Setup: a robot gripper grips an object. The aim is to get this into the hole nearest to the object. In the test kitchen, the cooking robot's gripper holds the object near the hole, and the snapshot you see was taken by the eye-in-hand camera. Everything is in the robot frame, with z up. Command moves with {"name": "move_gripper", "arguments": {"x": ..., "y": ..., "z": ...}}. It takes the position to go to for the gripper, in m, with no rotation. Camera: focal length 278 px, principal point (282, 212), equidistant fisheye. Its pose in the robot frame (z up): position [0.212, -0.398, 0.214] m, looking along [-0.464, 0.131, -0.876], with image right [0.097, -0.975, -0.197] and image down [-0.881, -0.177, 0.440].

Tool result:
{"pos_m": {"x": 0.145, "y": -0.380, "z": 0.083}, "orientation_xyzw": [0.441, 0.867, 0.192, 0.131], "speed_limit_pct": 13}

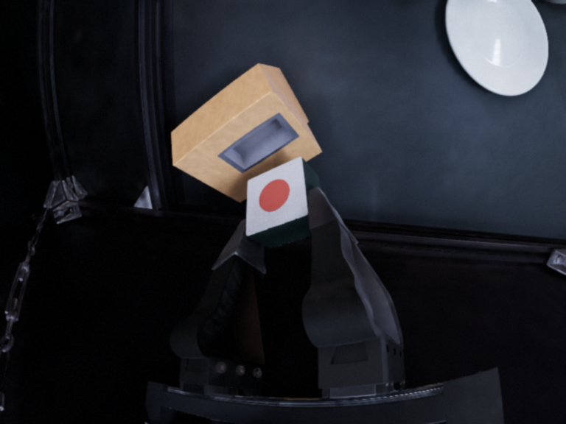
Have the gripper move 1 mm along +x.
{"name": "move_gripper", "arguments": {"x": 0.146, "y": -0.380, "z": 0.083}}
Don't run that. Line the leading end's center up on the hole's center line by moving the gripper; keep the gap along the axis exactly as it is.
{"name": "move_gripper", "arguments": {"x": 0.152, "y": -0.373, "z": 0.092}}
